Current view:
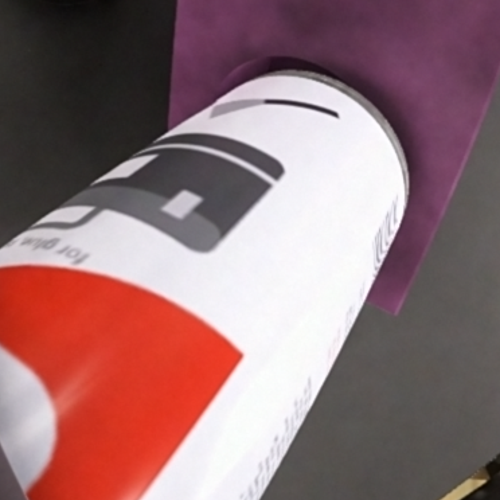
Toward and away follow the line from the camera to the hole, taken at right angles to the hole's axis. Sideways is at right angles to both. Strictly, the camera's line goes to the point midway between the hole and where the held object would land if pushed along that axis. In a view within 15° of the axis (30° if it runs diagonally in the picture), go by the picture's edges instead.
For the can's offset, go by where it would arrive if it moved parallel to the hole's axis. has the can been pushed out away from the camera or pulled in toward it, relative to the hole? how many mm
pulled in toward the camera, 7.6 mm
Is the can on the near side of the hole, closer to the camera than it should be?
Yes
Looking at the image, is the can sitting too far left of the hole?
No
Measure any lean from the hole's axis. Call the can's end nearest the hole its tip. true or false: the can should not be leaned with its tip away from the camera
true
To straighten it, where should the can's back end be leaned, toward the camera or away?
It should be leaned away from the camera.
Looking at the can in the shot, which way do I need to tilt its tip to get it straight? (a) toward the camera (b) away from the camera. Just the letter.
a
